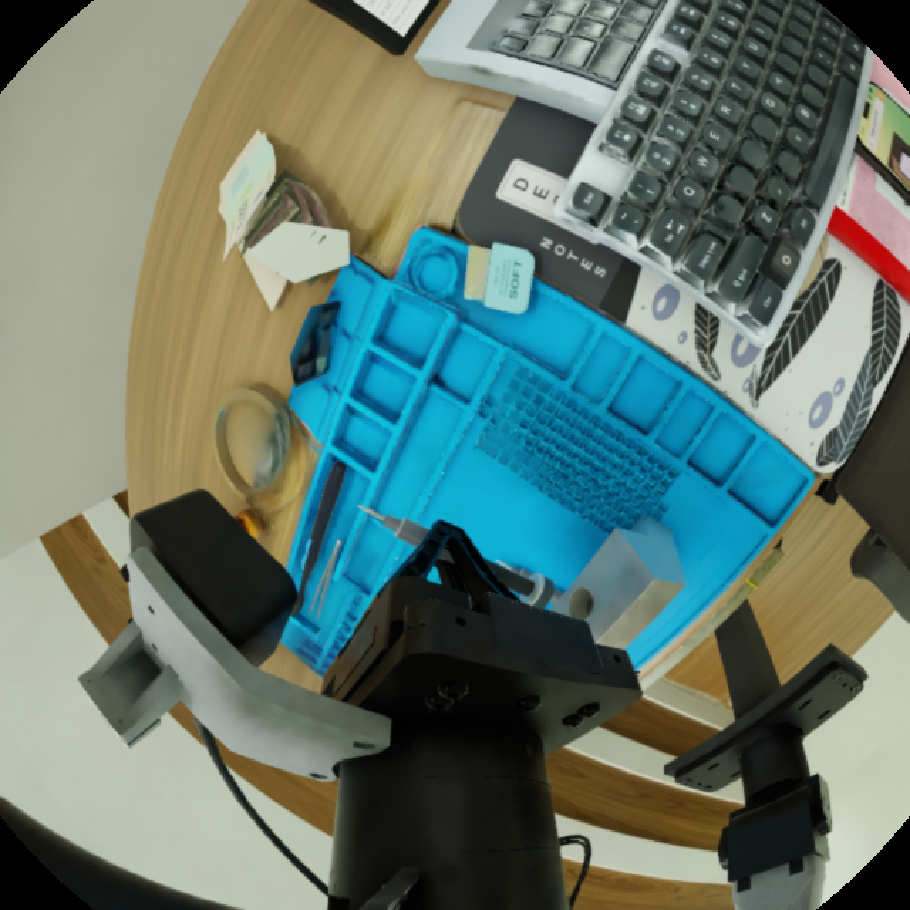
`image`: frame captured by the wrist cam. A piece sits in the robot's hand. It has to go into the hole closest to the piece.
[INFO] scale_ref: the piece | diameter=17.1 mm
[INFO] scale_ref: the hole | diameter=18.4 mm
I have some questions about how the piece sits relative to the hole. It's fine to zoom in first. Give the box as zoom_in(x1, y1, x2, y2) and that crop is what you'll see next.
zoom_in(460, 490, 650, 680)
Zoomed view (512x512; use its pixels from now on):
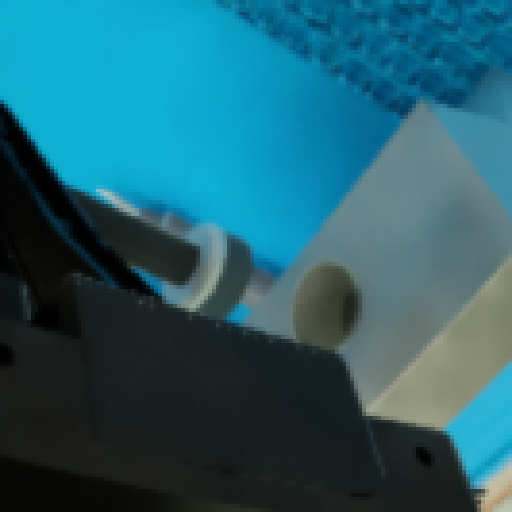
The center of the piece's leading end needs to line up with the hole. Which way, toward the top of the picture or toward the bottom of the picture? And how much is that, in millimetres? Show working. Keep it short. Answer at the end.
Leading end at (227, 283), hole at (324, 308)
Gap along the axis ≈ 29.3 mm
Pushed straight in, it lands at (340, 296)
Its miss has a component of 13.4 px toward the top of the picture
Scale that way ≈ 5.02 px/mm
Offset = 13.4 / 5.02 = 2.7 mm
Final answer: 2.7 mm down
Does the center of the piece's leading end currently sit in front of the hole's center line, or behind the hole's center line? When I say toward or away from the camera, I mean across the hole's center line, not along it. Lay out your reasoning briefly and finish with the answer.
Leading end at (227, 283), hole at (324, 308)
Gap along the axis ≈ 29.3 mm
Pushed straight in, it lands at (340, 296)
Its miss has a component of 14.4 px toward the viewer
Scale that way ≈ 3.52 px/mm
Offset = 14.4 / 3.52 = 4.1 mm
Final answer: In front
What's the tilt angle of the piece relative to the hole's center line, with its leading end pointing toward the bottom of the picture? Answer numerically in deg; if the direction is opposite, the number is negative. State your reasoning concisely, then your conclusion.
Leading end at (227, 283)
20 mm back along its center line: (134, 242)
If it were straight, that would be at (136, 270)
The difference has a component of 28.0 px toward the top of the picture
At about 5.76 px/mm, that's 28.0 / 5.76 = 4.9 mm
Its back end leans asin(4.9 / 20) = 14° that way, so its leading end points toward the bottom of the picture
Final answer: 14
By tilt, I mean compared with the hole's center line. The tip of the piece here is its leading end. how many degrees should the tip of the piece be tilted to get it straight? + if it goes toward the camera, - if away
-10°
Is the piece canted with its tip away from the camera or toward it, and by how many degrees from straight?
Tip toward the camera, 10°
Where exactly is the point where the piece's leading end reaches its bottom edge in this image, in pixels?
(209, 327)
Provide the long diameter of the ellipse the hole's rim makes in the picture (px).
92
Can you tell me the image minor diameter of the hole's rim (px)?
64
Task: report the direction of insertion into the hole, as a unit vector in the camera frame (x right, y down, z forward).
[0.88, 0.29, 0.37]
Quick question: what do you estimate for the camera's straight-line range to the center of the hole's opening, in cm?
22.2 cm
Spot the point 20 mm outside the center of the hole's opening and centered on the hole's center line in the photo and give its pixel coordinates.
(248, 300)
